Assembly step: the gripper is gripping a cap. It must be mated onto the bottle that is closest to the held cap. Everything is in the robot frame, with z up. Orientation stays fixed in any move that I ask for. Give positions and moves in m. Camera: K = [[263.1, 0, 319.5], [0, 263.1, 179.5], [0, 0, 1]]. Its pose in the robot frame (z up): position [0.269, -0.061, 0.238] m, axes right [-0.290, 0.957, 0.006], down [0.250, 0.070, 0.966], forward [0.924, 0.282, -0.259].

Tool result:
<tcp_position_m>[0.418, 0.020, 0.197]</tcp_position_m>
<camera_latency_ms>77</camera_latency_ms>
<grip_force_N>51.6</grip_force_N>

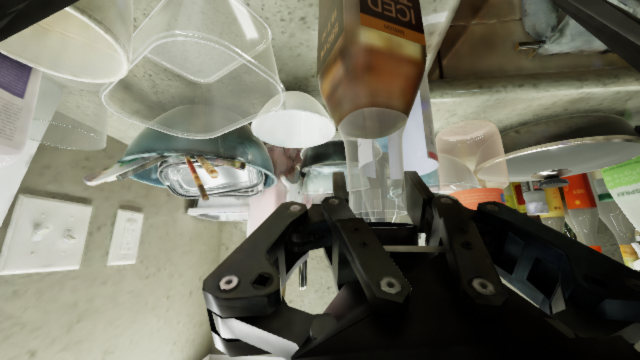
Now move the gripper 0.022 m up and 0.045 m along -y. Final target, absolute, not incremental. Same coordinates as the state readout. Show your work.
Now at [0.418, 0.020, 0.197]
Move by [0.000, -0.045, 0.022]
x: 0.418 + 0.000 = 0.418
y: 0.020 - 0.045 = -0.025
z: 0.197 + 0.022 = 0.219
So: [0.418, -0.025, 0.219]
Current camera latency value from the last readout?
77 ms
